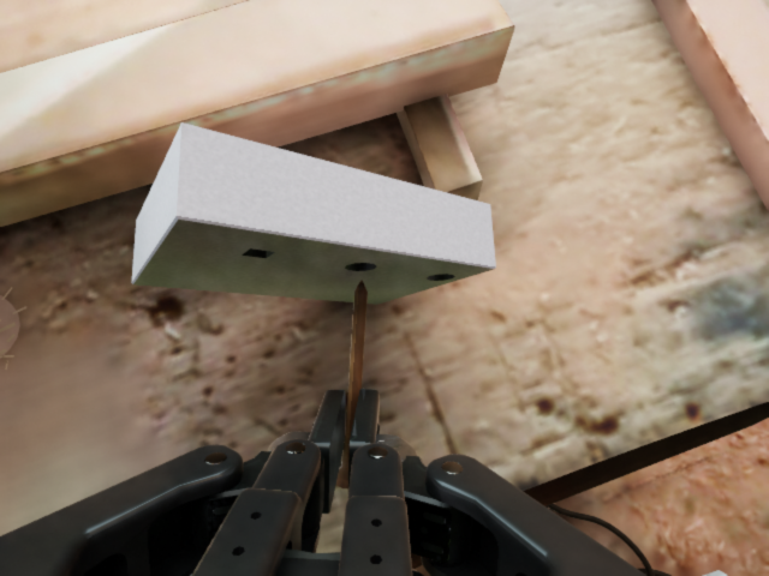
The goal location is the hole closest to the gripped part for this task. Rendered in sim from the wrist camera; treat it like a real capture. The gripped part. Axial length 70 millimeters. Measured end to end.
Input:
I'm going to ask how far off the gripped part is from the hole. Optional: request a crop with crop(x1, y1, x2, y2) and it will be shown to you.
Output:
crop(290, 260, 420, 390)
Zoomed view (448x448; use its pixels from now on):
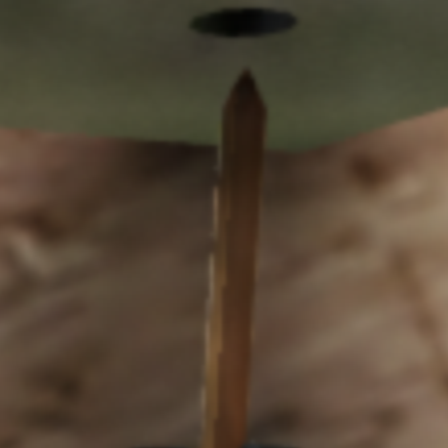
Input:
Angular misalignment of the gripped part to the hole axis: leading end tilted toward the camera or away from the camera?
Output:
toward
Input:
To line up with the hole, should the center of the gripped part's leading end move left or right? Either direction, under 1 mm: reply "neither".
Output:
neither
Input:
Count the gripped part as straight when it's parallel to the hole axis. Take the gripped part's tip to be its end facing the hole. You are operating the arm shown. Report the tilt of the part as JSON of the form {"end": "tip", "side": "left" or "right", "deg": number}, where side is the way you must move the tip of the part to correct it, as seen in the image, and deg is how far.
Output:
{"end": "tip", "side": "left", "deg": 5}
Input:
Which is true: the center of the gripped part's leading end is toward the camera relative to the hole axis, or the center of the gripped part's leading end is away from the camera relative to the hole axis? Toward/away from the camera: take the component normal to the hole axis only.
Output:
away
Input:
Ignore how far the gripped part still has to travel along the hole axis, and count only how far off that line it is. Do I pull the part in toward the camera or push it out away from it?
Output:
Pull it in toward the camera, 5.8 mm.
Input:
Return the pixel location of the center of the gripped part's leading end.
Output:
(246, 64)
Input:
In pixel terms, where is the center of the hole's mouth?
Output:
(243, 23)
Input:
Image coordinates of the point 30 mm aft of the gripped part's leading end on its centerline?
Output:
(228, 368)
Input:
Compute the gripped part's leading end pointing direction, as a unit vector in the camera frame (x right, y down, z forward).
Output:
[0.07, -1.00, -0.06]
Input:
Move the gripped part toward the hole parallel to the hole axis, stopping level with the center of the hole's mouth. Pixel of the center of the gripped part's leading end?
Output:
(246, 38)
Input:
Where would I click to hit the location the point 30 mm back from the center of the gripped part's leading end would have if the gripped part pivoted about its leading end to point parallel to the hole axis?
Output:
(256, 376)
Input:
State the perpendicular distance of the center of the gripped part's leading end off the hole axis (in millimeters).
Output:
5.8 mm
